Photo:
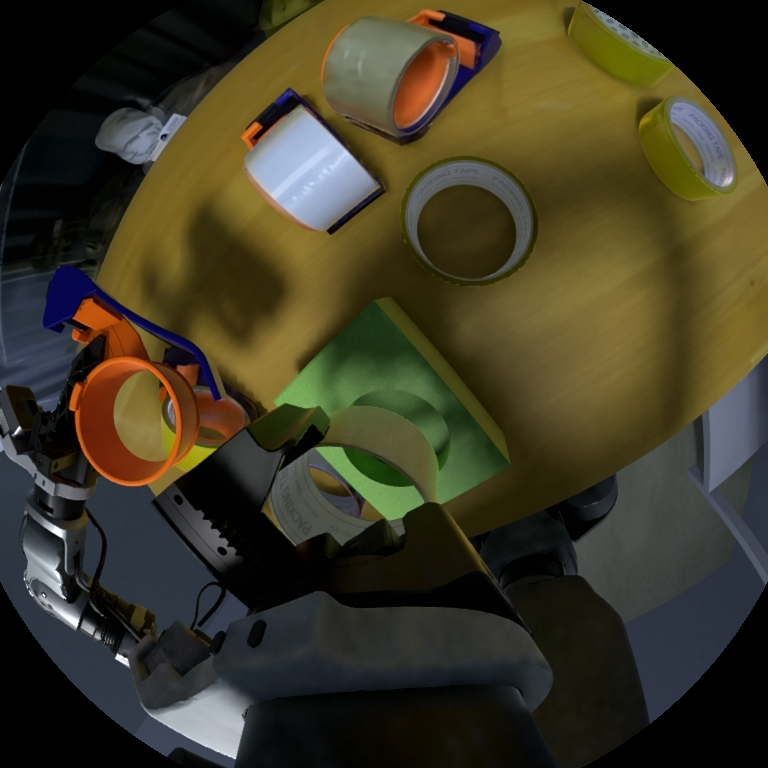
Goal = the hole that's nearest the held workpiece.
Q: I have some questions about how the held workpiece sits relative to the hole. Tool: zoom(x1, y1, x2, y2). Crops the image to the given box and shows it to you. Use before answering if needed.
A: zoom(280, 330, 520, 570)
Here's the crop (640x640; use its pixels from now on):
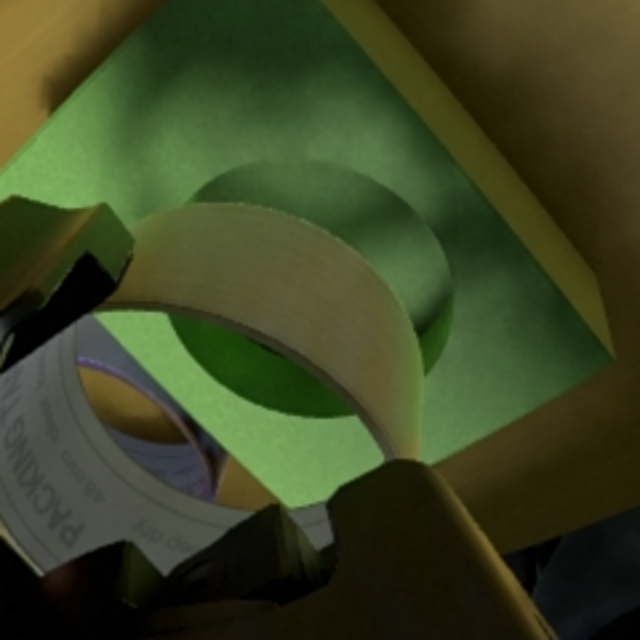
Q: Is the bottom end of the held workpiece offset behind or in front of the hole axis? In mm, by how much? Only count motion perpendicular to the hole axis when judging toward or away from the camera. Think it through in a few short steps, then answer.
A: Leading end at [236, 376], hole at [301, 300]
Gap along the axis ≈ 47.6 mm
Pushed straight in, it lands at [285, 273]
Its miss has a component of 17.9 px toward the viewer
Scale that way ≈ 3.15 px/mm
Offset = 17.9 / 3.15 = 5.7 mm
Final answer: In front, 5.7 mm
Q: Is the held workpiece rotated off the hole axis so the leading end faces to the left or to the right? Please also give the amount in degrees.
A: Left, 1 degree
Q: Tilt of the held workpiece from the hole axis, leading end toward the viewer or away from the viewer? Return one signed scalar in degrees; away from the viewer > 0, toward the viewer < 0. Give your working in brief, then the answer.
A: Leading end at [236, 376]
30 mm back along its center line: [198, 457]
If it were straight, that would be at [192, 467]
The difference has a component of 10.4 px toward the viewer
At about 3.63 px/mm, that's 10.4 / 3.63 = 2.9 mm
Its tail end leans asin(2.9 / 30) = 6° that way, so its leading end points away from the viewer
Final answer: 6
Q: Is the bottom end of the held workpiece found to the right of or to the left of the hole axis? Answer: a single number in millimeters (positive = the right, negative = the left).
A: -6.8
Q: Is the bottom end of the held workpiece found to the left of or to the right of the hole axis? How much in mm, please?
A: Left, 6.8 mm
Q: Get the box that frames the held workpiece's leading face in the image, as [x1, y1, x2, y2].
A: [66, 202, 422, 516]
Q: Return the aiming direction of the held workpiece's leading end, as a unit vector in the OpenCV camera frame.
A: [0.19, -0.25, 0.95]
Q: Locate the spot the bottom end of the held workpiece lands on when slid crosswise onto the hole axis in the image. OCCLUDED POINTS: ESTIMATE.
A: [257, 407]
